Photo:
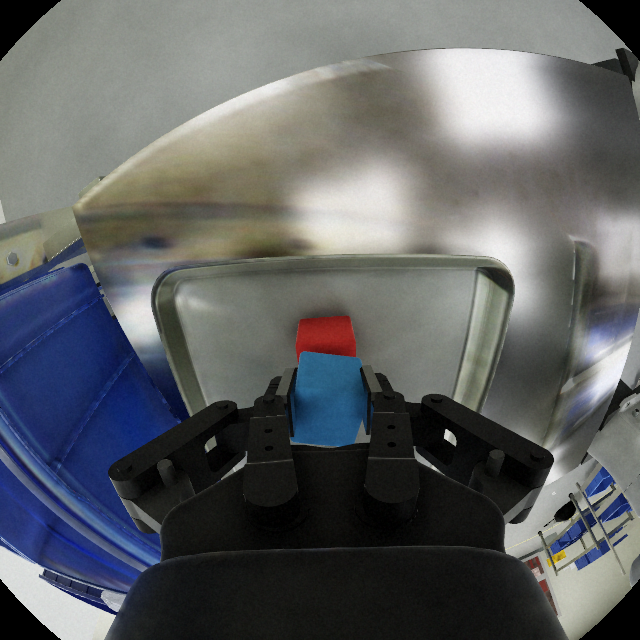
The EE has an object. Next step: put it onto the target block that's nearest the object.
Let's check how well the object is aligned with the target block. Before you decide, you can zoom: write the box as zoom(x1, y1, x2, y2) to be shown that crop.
zoom(250, 310, 380, 440)
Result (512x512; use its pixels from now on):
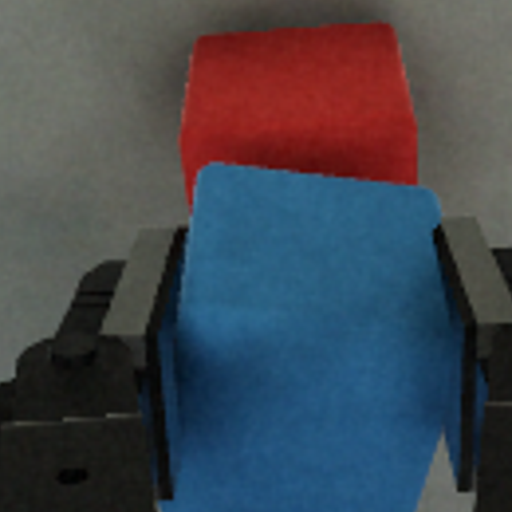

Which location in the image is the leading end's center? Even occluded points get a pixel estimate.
(301, 276)

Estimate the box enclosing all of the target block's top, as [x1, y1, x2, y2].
[178, 121, 418, 338]

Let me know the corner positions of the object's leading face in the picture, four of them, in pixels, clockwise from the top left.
(201, 155), (438, 183), (388, 380), (177, 358)

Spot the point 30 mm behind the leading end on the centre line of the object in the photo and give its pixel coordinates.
(304, 415)

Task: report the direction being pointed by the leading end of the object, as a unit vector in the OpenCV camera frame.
[0.01, -0.41, 0.91]

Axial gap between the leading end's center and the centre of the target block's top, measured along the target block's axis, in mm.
10.1 mm

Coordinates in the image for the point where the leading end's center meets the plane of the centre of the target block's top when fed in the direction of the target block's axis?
(300, 237)

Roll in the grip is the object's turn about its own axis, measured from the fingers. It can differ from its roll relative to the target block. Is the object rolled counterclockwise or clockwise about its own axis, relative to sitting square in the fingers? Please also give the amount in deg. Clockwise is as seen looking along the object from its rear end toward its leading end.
clockwise, 10 degrees

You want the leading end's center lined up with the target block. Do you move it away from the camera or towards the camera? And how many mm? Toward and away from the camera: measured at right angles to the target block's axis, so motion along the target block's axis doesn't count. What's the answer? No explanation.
away, 0.1 mm

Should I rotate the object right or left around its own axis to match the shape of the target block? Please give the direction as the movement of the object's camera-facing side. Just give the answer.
left

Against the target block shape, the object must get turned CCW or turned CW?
CCW

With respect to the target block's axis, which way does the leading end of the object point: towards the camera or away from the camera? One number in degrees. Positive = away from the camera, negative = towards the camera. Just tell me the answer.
1

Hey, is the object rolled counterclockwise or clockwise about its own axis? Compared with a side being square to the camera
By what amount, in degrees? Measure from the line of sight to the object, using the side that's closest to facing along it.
clockwise, 9 degrees
